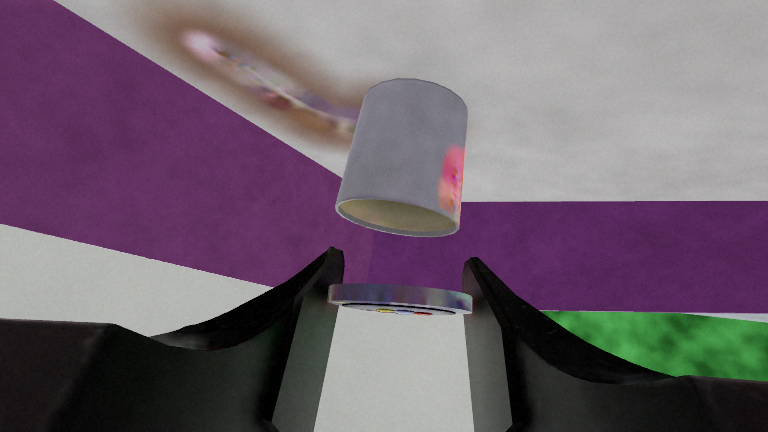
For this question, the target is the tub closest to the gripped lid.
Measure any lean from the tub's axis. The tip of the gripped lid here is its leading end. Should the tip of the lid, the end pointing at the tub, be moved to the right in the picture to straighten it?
Yes
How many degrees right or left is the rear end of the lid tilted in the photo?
6° right.
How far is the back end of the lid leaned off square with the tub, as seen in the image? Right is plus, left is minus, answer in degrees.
6°
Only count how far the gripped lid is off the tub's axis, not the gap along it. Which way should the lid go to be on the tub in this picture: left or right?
left
